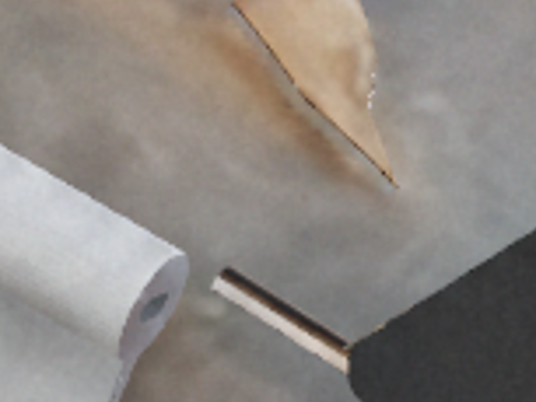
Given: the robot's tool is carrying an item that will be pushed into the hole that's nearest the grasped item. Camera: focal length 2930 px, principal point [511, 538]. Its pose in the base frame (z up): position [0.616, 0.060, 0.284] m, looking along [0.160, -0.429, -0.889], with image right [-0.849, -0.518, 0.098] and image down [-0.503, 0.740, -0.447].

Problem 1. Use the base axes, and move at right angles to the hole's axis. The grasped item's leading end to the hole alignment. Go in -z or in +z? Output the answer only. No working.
-z
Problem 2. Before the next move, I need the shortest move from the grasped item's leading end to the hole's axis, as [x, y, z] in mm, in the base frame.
[0.0, 5.5, -2.7]
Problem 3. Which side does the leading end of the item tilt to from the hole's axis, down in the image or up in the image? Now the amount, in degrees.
up, 1.7°
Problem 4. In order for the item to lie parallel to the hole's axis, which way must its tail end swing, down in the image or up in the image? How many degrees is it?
up, 1.7°
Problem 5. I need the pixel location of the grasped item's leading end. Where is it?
[220, 276]
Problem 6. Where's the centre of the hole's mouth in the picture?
[153, 308]
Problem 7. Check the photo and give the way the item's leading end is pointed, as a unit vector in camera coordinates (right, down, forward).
[-0.84, -0.53, 0.15]
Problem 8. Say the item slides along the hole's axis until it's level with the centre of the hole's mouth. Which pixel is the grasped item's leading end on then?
[184, 255]
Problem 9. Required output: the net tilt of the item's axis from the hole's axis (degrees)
1.7°
